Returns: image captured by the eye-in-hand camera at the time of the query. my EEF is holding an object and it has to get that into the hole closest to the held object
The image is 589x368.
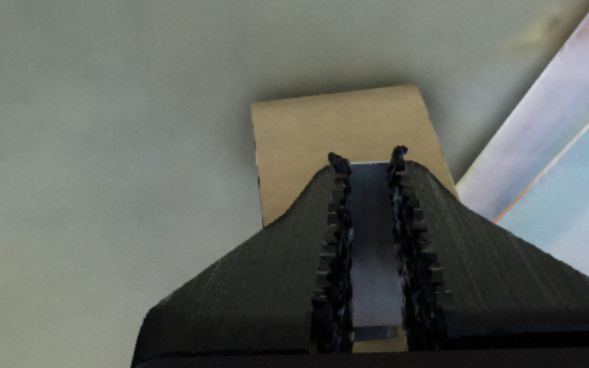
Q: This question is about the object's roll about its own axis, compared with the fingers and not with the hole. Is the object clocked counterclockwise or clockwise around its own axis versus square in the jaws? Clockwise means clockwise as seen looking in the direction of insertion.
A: counterclockwise
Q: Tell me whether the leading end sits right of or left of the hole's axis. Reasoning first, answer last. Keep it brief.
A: Leading end at (378, 325), hole at (350, 334)
Gap along the axis ≈ 2.4 mm
Pushed straight in, it lands at (379, 334)
Its miss has a component of 28.5 px right
Scale that way ≈ 5.31 px/mm
Offset = 28.5 / 5.31 = 5.4 mm
Answer: right
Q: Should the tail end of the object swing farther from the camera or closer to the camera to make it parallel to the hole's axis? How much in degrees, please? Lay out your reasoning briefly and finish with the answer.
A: If it were straight, the object would be seen about 46° from end-on
It's seen about 70° from end-on
Its tail end leans 70 - 46 = 24° farther from the camera, so its leading end points closer to the camera
Answer: closer, 24°
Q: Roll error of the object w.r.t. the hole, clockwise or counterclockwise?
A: clockwise
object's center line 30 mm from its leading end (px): (370, 168)
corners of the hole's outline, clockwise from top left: (311, 332), (387, 323), (390, 336), (313, 345)
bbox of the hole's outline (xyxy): [311, 323, 390, 345]
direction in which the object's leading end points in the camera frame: [0.07, 0.99, 0.16]
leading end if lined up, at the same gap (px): (350, 325)
